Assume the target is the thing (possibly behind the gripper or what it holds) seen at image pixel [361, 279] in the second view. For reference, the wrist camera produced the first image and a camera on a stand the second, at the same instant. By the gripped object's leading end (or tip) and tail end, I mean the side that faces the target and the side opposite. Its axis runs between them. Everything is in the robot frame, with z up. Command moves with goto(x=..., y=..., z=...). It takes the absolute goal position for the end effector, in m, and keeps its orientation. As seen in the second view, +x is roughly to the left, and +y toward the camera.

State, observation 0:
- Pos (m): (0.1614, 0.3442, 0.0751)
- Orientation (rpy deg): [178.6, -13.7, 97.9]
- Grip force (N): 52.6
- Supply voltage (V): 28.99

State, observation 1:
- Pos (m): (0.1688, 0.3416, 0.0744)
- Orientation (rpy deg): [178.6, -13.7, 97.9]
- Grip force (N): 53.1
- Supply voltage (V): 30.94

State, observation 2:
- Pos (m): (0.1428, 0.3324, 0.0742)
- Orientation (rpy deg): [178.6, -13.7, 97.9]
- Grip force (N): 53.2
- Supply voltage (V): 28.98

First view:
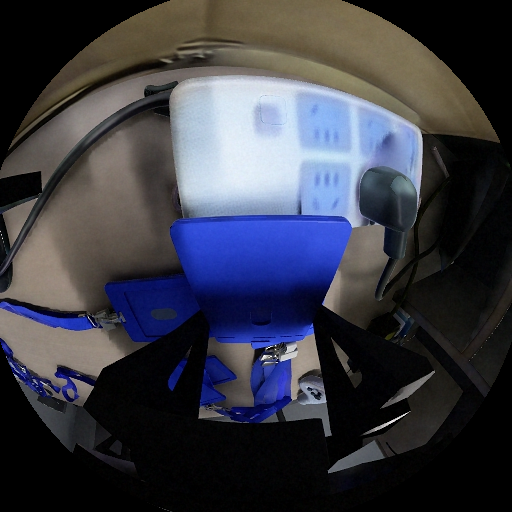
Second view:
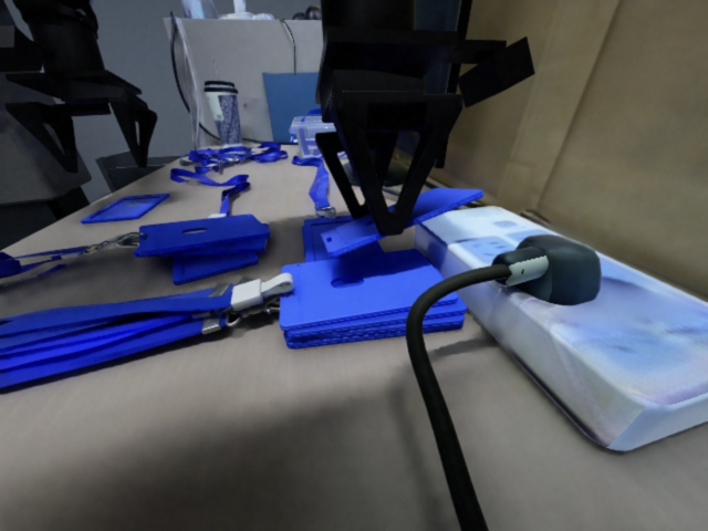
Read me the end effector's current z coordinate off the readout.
0.0742 m
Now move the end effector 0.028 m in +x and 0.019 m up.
goto(x=0.1708, y=0.3324, z=0.0932)
